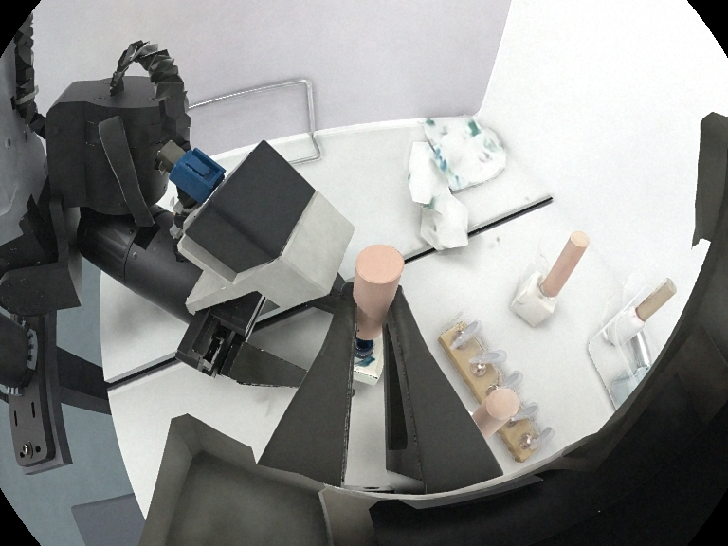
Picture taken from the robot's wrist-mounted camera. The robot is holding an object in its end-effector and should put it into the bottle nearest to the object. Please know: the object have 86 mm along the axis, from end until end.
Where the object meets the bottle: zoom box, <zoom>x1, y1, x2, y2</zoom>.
<zoom>300, 280, 400, 380</zoom>
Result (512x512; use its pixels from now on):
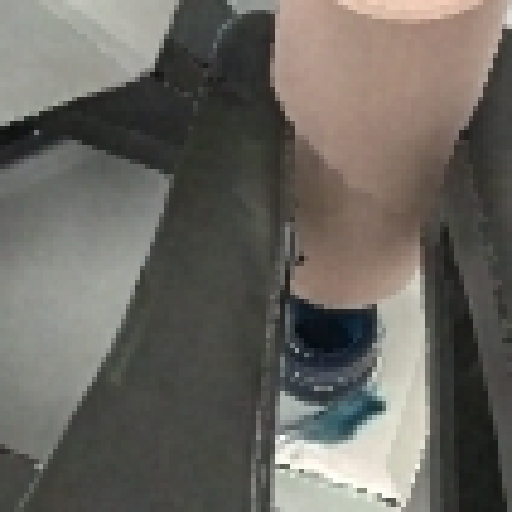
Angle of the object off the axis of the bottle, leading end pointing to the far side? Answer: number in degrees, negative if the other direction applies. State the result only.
+4
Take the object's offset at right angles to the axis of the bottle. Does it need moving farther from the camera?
No.
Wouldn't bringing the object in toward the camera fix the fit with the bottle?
Yes
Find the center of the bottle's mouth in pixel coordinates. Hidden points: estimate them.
(327, 317)
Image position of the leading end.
(330, 293)
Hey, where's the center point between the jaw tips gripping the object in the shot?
(365, 62)
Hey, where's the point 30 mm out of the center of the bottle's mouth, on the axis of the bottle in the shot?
(347, 219)
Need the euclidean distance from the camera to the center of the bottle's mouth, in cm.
16.1 cm
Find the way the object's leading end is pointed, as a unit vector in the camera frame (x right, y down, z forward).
[-0.05, 0.45, 0.89]
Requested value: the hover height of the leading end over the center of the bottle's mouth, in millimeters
2.0 mm
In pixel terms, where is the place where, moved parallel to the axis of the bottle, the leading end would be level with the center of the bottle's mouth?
(329, 298)
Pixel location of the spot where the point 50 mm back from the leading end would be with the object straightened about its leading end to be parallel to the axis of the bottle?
(371, 92)
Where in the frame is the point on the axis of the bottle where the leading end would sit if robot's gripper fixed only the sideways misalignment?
(328, 311)
